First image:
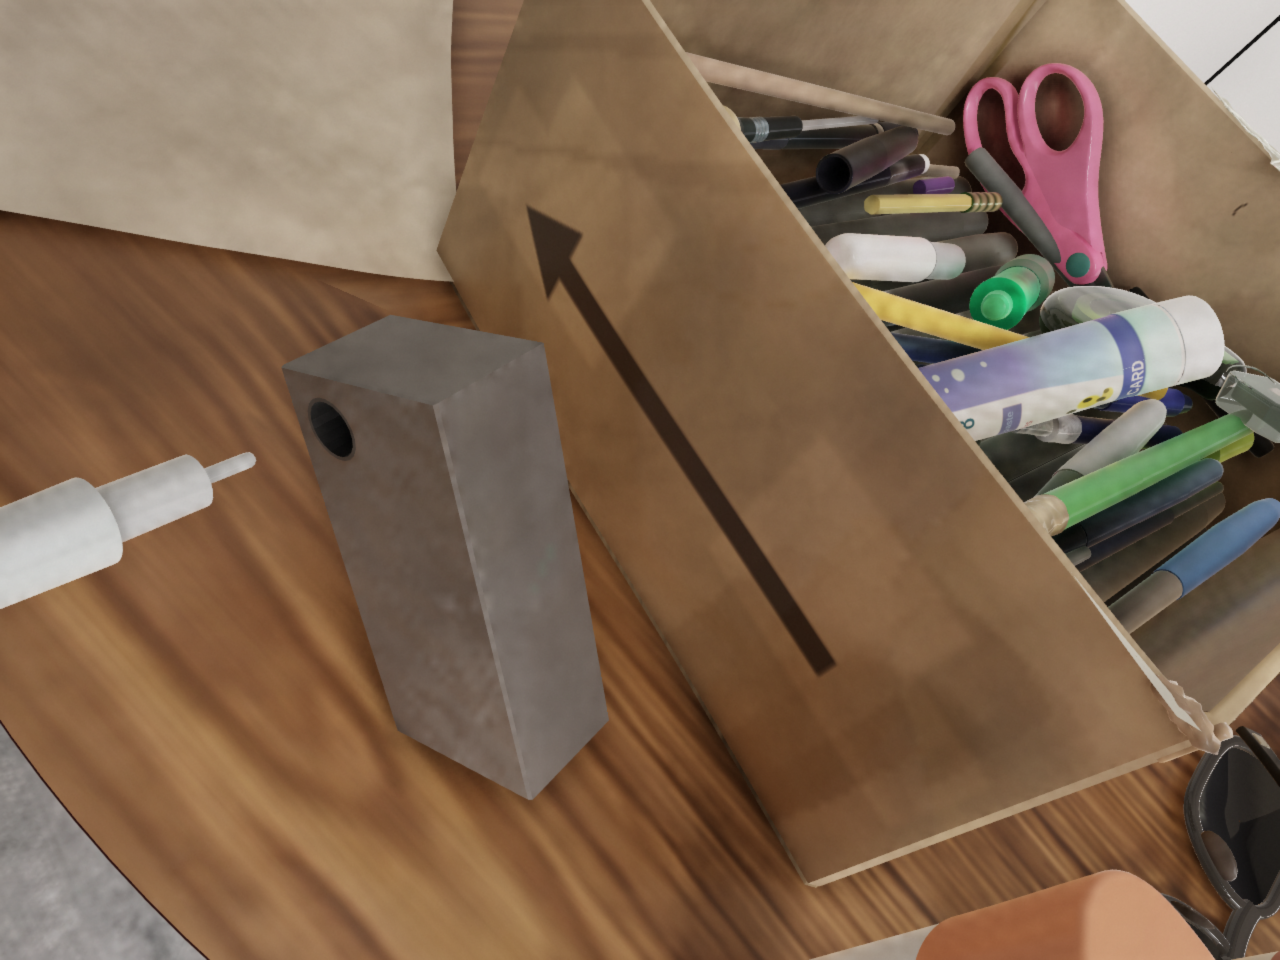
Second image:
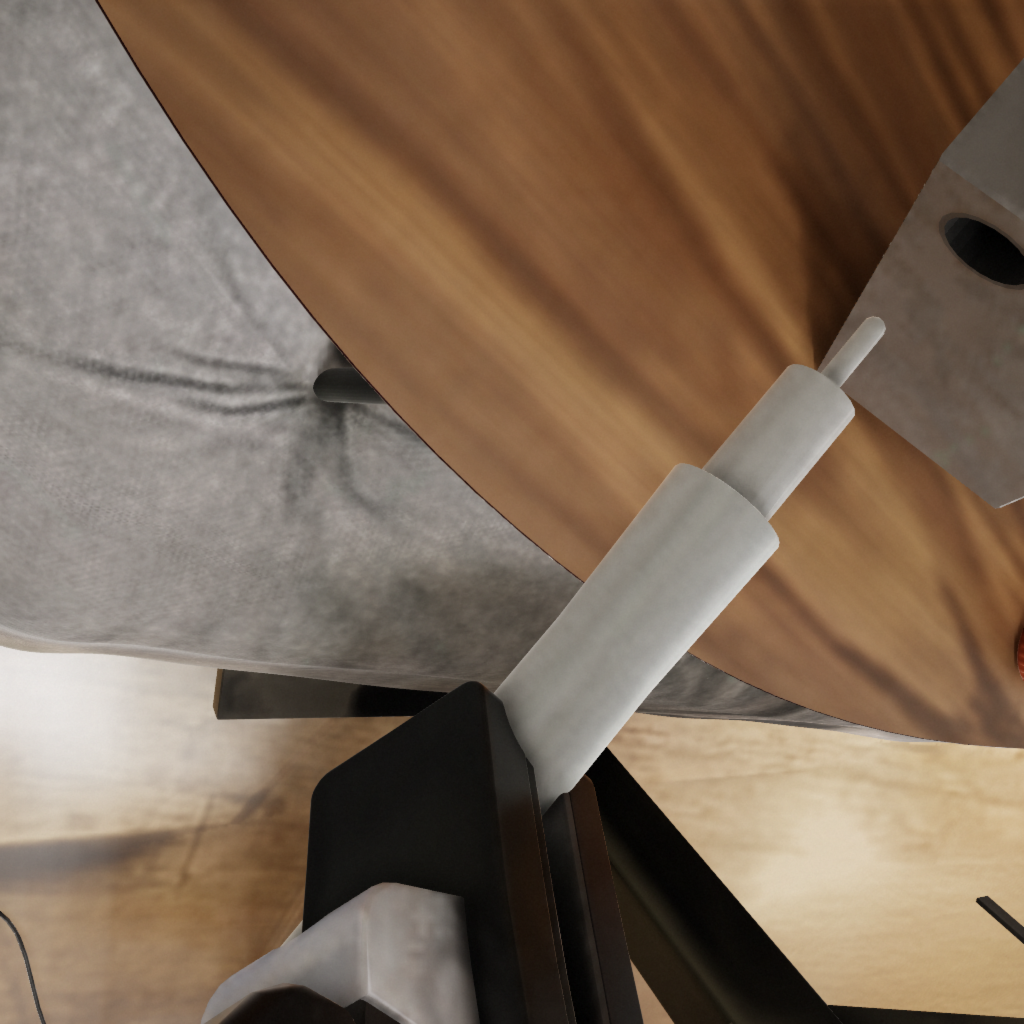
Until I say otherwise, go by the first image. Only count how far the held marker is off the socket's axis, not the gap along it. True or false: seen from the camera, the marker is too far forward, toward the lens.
False
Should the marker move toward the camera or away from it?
toward
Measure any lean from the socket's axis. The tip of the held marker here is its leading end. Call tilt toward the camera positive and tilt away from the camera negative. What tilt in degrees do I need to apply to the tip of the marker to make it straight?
+4.0°
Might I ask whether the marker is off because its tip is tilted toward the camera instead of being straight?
No
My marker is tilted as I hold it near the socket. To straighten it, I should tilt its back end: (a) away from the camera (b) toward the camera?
a
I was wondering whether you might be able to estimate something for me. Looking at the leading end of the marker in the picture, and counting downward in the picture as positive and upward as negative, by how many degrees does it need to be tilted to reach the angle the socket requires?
-5.7°
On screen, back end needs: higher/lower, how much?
Lower, 5.7°
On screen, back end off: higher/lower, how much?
Higher, 5.7°
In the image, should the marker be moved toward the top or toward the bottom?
Bottom
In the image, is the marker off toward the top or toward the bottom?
Top
